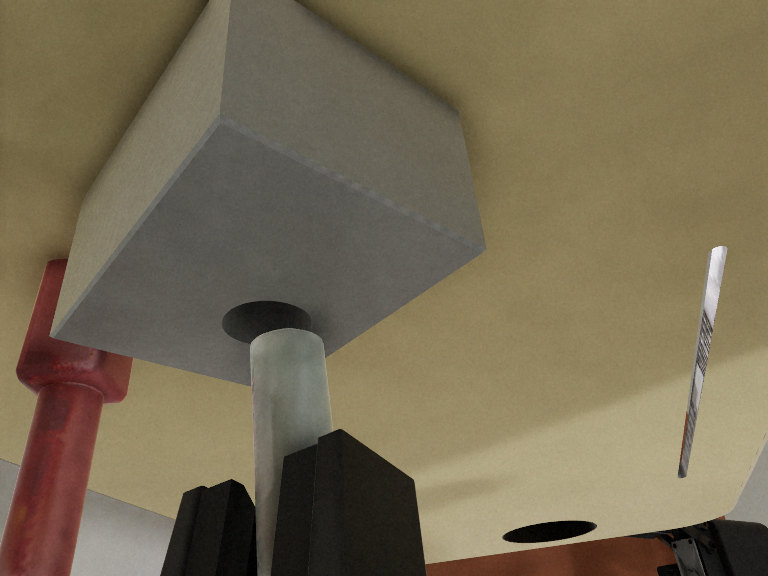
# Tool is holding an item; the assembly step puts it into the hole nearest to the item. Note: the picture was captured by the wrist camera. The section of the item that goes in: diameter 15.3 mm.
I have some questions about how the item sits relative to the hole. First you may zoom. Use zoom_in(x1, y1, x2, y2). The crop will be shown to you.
zoom_in(180, 240, 410, 470)
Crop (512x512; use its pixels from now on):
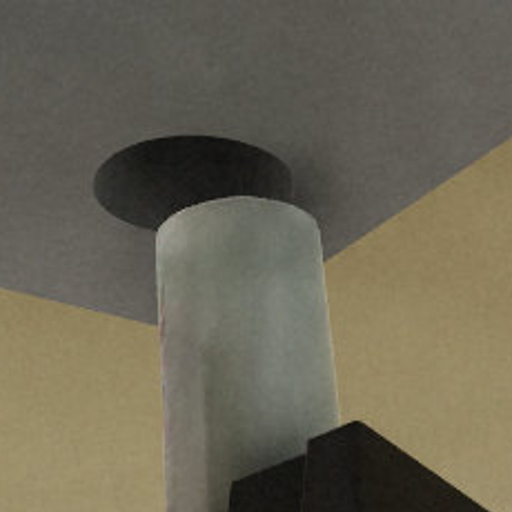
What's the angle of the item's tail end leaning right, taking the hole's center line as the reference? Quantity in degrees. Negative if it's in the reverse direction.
+4
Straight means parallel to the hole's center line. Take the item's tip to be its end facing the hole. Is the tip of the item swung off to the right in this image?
No.
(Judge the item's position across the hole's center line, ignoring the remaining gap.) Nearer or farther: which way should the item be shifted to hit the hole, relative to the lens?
Nearer
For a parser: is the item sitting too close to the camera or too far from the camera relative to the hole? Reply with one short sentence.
It is too far from the camera.
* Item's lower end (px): [237, 222]
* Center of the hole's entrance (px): [194, 188]
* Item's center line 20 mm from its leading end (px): [249, 428]
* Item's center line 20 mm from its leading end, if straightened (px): [234, 428]
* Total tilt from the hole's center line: 4°
